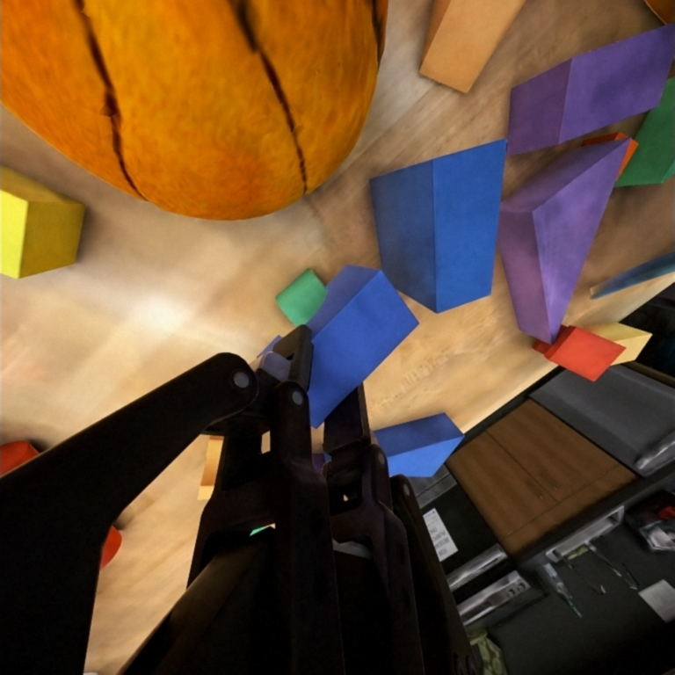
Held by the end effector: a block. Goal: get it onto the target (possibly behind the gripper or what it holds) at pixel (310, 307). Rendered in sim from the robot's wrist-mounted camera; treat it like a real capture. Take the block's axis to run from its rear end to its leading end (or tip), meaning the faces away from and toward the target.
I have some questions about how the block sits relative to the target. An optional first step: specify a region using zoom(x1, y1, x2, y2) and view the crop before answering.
zoom(210, 240, 420, 450)
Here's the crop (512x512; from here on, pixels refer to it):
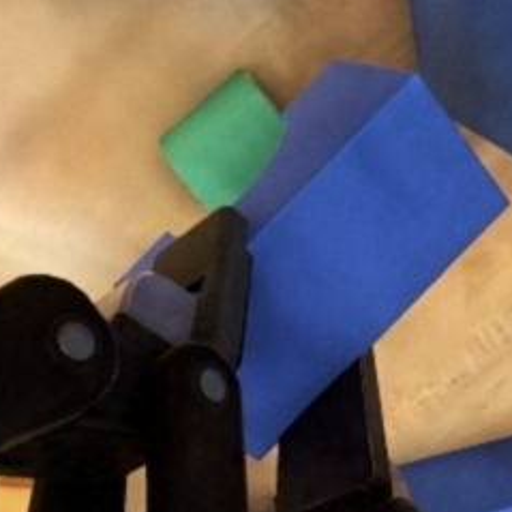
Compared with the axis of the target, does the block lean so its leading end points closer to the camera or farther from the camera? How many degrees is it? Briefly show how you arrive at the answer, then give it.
If it were straight, the block would be seen about 28° from end-on
It's seen about 25° from end-on
Its rear end leans 28 - 25 = 3° closer to the camera, so its leading end points farther from the camera
Answer: 3° farther
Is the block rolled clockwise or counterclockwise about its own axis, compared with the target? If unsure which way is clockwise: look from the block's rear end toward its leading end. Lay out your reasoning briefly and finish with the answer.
Across its leading end, its midline runs from (169, 327) to (378, 113)
Matched to the target, that would run from (166, 325) to (381, 116)
So it's rolled about 2° counterclockwise
Answer: counterclockwise
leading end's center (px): (274, 220)
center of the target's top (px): (244, 164)
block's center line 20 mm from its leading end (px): (300, 249)
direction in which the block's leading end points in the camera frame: [-0.35, -0.34, 0.87]
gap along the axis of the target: 37.6 mm
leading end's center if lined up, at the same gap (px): (267, 217)
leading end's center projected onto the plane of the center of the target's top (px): (249, 167)
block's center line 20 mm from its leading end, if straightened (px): (291, 259)
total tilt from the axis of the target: 9°
